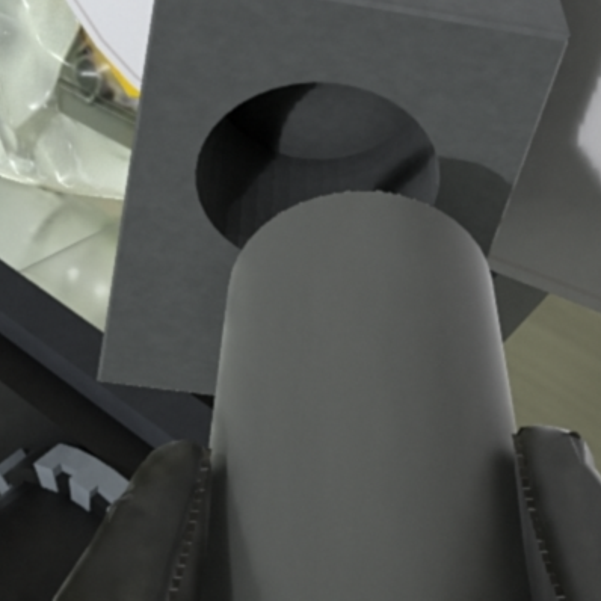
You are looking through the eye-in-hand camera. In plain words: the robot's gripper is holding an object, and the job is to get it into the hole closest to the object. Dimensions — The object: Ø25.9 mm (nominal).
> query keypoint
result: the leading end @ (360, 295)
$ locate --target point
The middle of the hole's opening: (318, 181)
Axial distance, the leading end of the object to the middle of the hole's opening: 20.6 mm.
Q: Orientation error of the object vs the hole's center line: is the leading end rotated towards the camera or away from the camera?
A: away
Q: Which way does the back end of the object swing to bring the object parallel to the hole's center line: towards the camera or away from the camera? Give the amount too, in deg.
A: away, 4°
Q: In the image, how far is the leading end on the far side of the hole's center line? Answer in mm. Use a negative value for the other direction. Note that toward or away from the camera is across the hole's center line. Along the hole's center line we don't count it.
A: -2.6
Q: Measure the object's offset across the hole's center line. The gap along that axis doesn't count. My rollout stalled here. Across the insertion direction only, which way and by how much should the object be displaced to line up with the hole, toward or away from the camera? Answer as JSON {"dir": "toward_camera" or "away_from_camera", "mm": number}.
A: {"dir": "away_from_camera", "mm": 2.6}
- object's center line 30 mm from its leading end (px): (366, 555)
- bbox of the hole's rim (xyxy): [195, 82, 438, 270]
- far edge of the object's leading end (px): (360, 392)
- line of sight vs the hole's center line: 40°
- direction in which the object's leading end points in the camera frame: [-0.03, -0.47, 0.88]
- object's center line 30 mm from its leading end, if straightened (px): (369, 574)
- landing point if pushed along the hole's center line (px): (356, 162)
